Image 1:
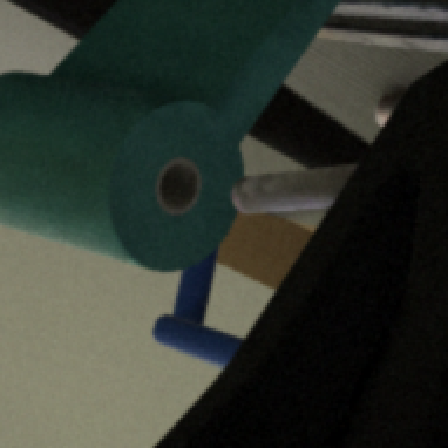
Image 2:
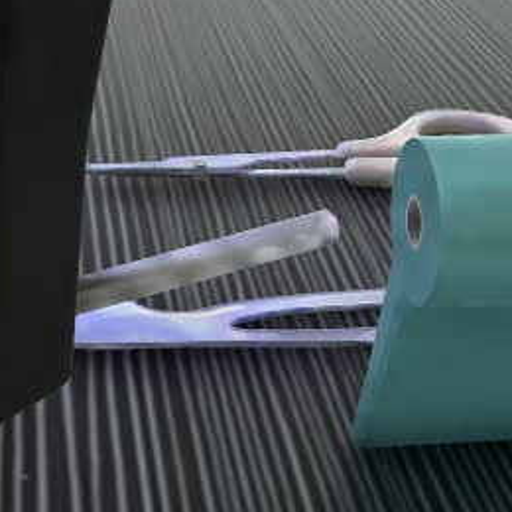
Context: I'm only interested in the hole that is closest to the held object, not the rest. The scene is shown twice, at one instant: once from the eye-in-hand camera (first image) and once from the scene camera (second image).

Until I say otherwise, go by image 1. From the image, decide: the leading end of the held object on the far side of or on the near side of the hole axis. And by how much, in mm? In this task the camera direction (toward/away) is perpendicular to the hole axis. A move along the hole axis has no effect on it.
2.0 mm to the far side
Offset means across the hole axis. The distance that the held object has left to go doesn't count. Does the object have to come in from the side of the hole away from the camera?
Yes
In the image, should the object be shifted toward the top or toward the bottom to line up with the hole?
Toward the bottom
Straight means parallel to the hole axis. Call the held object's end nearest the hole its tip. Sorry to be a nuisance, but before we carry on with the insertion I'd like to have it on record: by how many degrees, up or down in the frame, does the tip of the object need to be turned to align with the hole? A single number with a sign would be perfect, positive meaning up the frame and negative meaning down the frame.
+8°
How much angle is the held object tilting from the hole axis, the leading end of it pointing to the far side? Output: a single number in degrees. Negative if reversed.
18
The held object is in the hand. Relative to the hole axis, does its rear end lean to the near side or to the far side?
near side
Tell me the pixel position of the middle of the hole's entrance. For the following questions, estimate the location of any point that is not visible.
(178, 186)
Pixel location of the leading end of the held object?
(246, 195)
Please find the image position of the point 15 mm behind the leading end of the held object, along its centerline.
(308, 188)
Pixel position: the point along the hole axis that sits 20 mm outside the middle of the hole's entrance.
(296, 213)
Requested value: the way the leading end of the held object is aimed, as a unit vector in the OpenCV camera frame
[-0.44, 0.13, 0.89]
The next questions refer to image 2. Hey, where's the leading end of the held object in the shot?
(332, 225)
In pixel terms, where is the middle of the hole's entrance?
(414, 222)
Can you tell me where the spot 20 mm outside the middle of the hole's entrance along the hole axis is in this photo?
(246, 226)
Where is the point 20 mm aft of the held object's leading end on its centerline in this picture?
(179, 268)
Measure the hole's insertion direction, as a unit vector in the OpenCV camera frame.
[0.98, -0.02, 0.18]
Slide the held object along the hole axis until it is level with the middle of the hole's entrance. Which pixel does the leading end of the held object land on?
(408, 223)
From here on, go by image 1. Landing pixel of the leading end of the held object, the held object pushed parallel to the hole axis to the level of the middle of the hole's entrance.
(193, 183)
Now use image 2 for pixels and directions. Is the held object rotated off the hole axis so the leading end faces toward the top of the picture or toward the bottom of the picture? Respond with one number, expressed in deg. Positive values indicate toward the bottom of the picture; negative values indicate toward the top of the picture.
-12
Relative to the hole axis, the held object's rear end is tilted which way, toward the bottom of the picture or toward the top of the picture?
down
